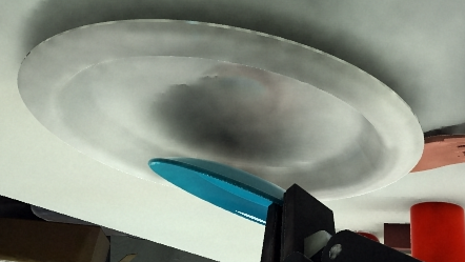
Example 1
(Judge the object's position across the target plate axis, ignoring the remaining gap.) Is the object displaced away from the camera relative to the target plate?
Yes
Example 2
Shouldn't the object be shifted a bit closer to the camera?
Yes
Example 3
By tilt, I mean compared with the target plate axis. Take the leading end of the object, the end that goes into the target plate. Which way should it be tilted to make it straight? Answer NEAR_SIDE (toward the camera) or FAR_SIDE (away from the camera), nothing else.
FAR_SIDE
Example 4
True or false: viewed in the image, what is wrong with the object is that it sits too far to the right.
True
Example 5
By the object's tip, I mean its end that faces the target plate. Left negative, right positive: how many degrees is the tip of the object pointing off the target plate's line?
13.7°
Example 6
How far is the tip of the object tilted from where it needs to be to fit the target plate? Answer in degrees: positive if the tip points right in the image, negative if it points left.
+13.7°
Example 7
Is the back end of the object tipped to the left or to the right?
left
